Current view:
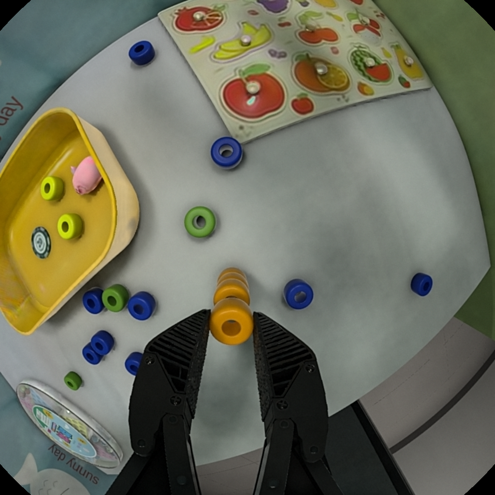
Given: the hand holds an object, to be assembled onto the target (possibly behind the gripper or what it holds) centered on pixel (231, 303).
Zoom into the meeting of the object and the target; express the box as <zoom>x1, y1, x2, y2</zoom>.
<zoom>210, 260, 310, 360</zoom>
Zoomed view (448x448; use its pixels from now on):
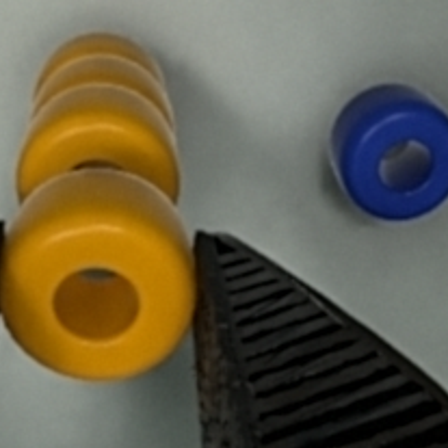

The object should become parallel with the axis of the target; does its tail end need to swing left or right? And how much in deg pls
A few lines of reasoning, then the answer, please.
Leading end at (98,245)
10 mm back along its center line: (97,275)
If it were straight, that would be at (96,276)
The difference has a component of 0.5 px right
At about 6.98 px/mm, that's 0.5 / 6.98 = 0.1 mm
Its tail end leans asin(0.1 / 10) = 1° that way, so its leading end points left
So: Left, 1°

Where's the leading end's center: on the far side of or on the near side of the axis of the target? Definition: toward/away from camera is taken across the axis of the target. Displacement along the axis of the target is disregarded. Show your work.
Leading end at (98,245), target at (97,193)
Gap along the axis ≈ 14.1 mm
Pushed straight on, it lands at (100,207)
Its miss has a component of 13.6 px to the far side
Scale that way ≈ 5.47 px/mm
Offset = 13.6 / 5.47 = 2.5 mm
So: Far side

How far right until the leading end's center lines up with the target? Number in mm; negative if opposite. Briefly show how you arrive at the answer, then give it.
Leading end at (98,245), target at (97,193)
Gap along the axis ≈ 14.1 mm
Pushed straight on, it lands at (100,207)
Its miss has a component of 4.1 px right
Scale that way ≈ 6.07 px/mm
Offset = 4.1 / 6.07 = 0.7 mm
So: -0.7
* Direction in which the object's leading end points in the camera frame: [-0.05, -0.16, 0.99]
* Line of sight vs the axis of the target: 24°
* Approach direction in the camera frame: [-0.04, -0.17, 0.98]
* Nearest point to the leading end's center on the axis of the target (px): (94,230)
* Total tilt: 1°
